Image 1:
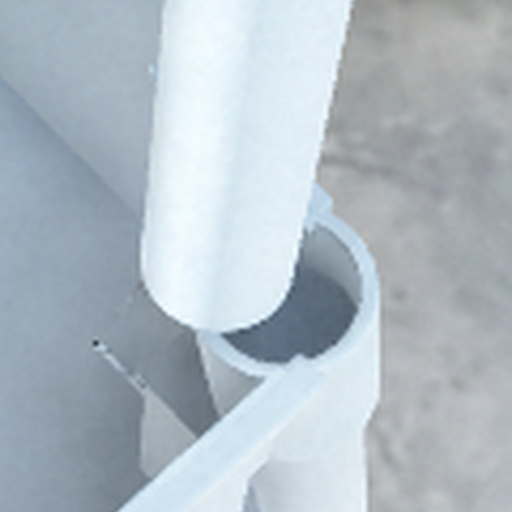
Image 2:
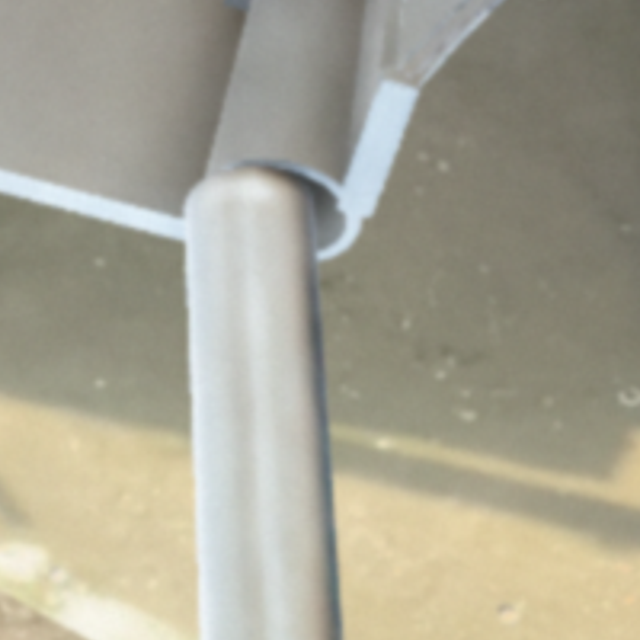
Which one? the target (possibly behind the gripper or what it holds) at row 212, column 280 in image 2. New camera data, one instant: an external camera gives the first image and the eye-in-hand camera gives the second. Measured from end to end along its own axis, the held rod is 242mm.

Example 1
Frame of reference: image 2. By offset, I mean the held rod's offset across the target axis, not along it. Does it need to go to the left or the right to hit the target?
right
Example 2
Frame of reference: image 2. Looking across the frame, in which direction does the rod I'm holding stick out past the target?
To the left.
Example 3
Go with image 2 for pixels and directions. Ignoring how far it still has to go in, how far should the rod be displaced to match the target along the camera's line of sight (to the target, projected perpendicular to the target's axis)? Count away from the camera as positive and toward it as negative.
+5.0 mm
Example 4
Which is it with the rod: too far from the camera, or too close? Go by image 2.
Too close to the camera, 5.0 mm.
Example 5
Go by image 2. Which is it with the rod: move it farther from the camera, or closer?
Move it farther from the camera, 5.0 mm.
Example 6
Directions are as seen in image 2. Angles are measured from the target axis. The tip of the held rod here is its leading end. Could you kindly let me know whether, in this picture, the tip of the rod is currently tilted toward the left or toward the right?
The tip is tilted toward the left.
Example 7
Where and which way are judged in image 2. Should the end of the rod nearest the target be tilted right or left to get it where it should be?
right
